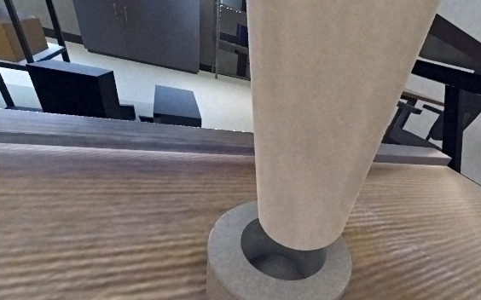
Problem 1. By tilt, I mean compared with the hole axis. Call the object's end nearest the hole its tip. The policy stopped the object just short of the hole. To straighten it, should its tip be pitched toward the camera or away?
Its tip should be pitched toward the camera.
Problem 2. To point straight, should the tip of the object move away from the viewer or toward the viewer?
toward
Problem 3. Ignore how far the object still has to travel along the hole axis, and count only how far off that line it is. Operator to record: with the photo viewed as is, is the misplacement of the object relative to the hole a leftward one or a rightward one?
Rightward
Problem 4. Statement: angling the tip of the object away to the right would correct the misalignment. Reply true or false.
false
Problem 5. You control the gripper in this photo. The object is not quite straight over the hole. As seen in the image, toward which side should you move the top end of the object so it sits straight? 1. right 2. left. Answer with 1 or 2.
1
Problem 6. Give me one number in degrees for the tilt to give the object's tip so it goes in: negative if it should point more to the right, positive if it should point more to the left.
+6°
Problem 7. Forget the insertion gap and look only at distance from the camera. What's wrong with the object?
Too far from the camera.
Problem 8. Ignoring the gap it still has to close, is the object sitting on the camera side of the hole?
No
